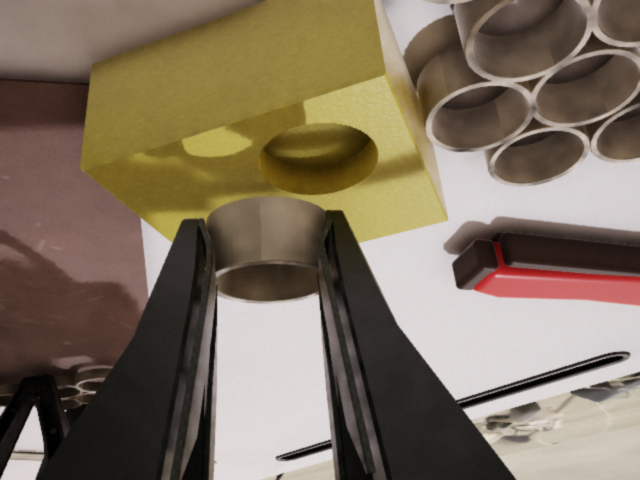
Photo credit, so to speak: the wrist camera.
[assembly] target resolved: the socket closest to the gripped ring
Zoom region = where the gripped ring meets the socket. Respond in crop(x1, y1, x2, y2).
crop(120, 20, 490, 390)
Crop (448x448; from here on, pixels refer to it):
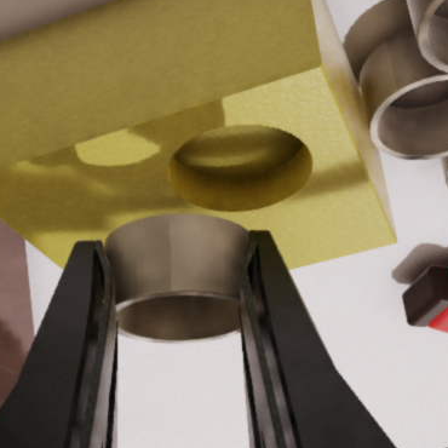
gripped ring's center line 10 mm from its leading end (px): (181, 302)
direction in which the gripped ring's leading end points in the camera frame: [-0.05, -0.92, 0.39]
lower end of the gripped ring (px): (180, 247)
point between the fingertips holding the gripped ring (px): (180, 268)
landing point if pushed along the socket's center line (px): (176, 175)

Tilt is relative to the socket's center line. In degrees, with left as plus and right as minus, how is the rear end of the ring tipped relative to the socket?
+2°

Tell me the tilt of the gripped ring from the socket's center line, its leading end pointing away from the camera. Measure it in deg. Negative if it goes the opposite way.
-6
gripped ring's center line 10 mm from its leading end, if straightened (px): (182, 299)
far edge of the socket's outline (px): (240, 211)
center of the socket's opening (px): (240, 171)
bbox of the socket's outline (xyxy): [167, 124, 312, 211]
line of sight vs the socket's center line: 54°
